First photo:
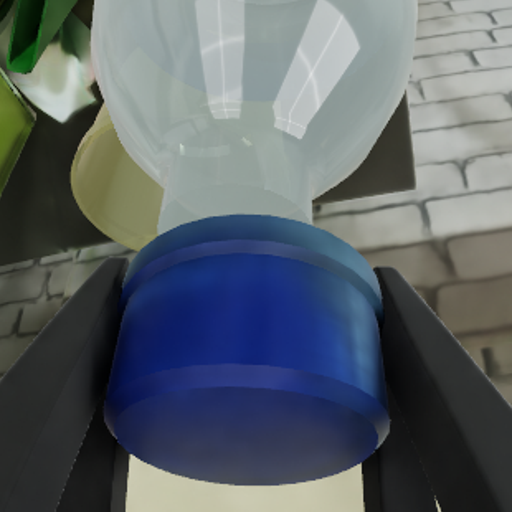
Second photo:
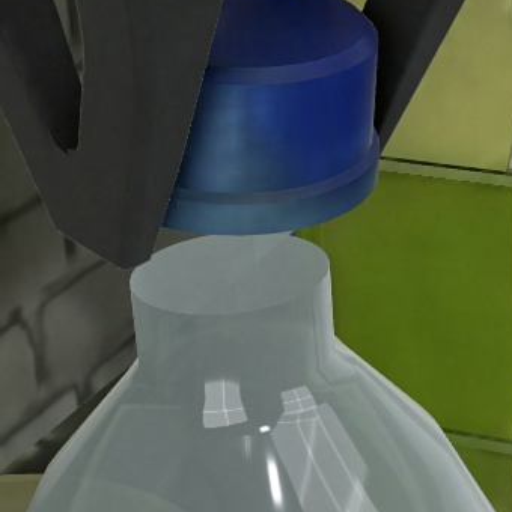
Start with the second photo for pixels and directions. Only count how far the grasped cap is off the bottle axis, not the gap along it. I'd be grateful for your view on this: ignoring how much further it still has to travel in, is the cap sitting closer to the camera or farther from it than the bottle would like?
closer
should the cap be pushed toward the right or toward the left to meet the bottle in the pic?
toward the left
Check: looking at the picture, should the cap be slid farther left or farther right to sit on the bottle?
Farther left
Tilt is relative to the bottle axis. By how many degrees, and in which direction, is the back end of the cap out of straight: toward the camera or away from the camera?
6°, toward the camera
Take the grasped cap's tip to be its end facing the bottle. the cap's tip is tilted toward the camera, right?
no
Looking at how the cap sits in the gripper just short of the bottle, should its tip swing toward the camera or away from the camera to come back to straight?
Its tip should swing 6° toward the camera.
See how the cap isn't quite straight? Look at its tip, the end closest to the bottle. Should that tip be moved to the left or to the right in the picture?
Right
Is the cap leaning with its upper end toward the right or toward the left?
Its upper end is leaning toward the right.
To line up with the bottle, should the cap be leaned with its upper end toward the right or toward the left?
Its upper end should be leaned toward the left.
